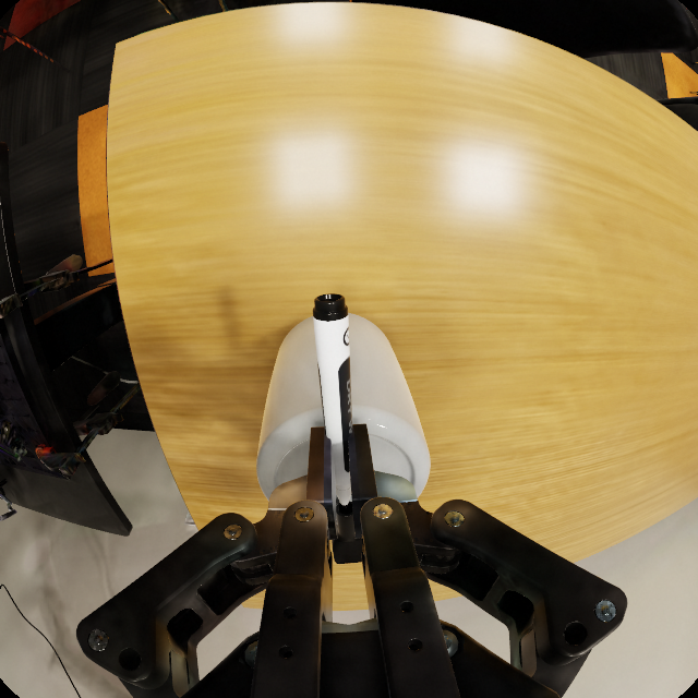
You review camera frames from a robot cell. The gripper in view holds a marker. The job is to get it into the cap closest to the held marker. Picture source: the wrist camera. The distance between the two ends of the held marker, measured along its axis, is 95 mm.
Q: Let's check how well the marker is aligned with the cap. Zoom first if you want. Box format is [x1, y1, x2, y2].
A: [290, 440, 400, 550]
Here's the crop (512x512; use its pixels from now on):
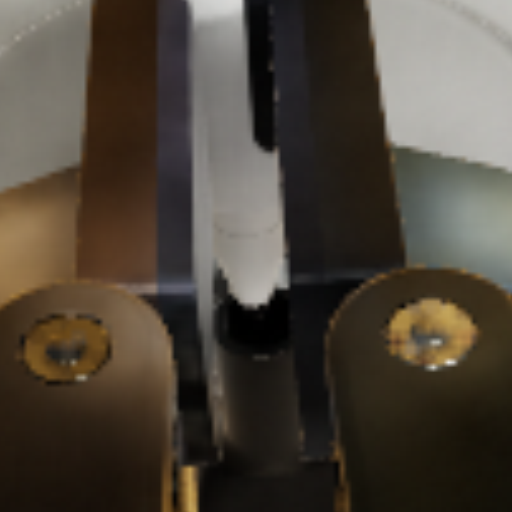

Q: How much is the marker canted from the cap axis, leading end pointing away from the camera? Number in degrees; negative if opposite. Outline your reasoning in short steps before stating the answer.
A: If it were straight, the marker would be seen about 39° from end-on
It's seen about 37° from end-on
Its tail end leans 39 - 37 = 2° nearer to the camera, so its leading end points further from the camera
Answer: 2

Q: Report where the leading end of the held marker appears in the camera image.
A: (255, 316)

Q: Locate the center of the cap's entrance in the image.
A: (259, 319)

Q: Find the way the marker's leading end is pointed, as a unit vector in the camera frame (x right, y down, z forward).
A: [0.04, 0.90, 0.44]

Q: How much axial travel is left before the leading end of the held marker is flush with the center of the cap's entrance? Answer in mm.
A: 2.8 mm

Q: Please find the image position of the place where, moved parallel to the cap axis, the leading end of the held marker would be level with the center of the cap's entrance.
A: (257, 334)

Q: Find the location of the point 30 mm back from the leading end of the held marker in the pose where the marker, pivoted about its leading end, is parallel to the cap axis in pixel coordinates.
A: (233, 95)
